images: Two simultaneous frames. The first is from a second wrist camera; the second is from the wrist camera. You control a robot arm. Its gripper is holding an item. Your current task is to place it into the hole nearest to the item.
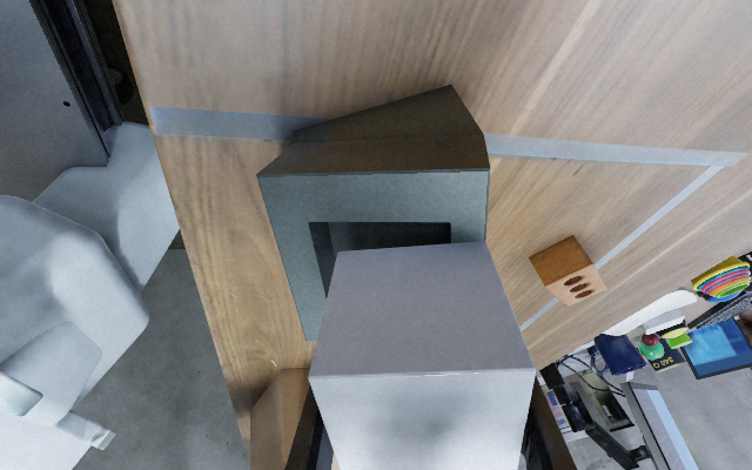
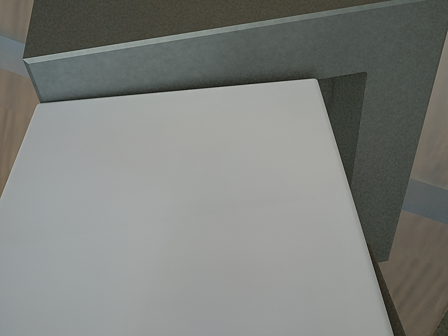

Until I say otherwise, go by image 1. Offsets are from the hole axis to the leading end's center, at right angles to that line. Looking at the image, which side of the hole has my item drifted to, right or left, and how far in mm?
Right, 17 mm
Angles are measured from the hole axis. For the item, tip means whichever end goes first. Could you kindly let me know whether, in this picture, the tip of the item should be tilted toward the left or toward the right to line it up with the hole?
The tip should be tilted toward the right.
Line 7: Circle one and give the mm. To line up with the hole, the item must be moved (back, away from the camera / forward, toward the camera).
Forward, toward the camera, 4 mm
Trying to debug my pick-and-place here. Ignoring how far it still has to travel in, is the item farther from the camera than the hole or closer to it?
Farther
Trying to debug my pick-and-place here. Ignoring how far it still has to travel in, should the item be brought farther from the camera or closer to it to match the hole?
Closer
